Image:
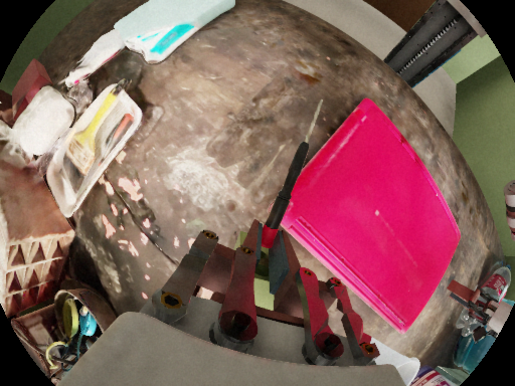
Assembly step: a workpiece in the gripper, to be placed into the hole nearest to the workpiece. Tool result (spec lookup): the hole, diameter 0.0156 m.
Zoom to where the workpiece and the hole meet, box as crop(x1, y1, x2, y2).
crop(220, 170, 330, 280)
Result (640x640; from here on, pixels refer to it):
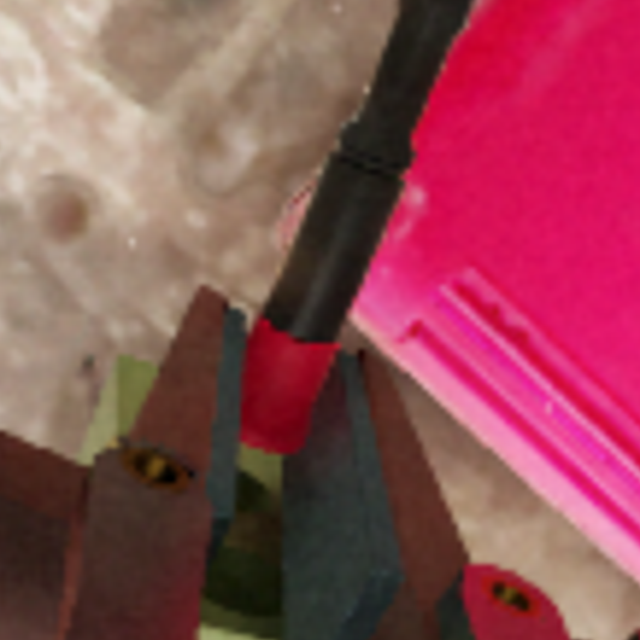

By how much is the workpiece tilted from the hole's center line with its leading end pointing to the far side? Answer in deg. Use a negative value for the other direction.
-0.7

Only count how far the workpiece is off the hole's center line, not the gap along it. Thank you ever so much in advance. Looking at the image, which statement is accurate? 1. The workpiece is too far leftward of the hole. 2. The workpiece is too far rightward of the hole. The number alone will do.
2

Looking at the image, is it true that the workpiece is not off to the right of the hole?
No
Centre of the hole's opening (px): [219, 482]
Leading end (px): [254, 428]
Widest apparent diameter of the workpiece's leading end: 107 px
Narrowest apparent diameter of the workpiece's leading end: 37 px
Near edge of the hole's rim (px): [210, 503]
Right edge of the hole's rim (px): [271, 502]
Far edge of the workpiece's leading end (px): [260, 412]
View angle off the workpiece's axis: 69.6 degrees
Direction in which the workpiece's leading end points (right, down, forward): [-0.37, 0.92, 0.12]
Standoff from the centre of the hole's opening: 10.8 mm
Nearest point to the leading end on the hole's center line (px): [246, 417]
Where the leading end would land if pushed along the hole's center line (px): [226, 494]
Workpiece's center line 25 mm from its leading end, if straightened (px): [322, 263]
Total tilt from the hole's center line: 1.4 degrees
